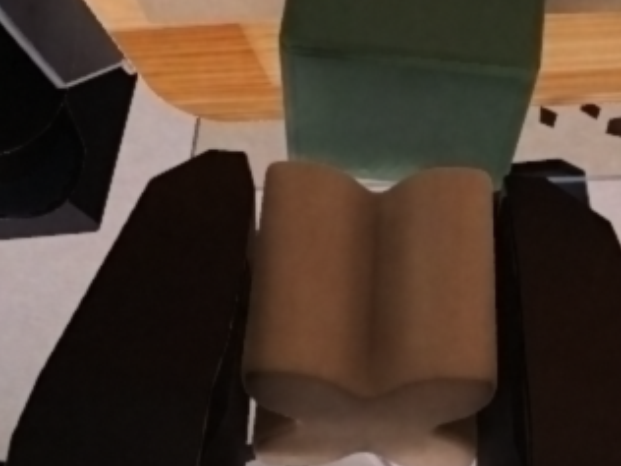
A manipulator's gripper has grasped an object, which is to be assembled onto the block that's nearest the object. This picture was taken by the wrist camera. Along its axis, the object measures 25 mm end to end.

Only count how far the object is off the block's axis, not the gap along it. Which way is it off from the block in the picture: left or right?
Left
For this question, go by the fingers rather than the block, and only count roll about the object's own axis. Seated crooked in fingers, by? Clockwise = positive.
-2°
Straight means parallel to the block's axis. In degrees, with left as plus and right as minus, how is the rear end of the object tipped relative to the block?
-3°
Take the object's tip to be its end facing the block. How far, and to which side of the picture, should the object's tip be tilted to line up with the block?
3° to the right
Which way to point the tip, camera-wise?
Toward the camera.
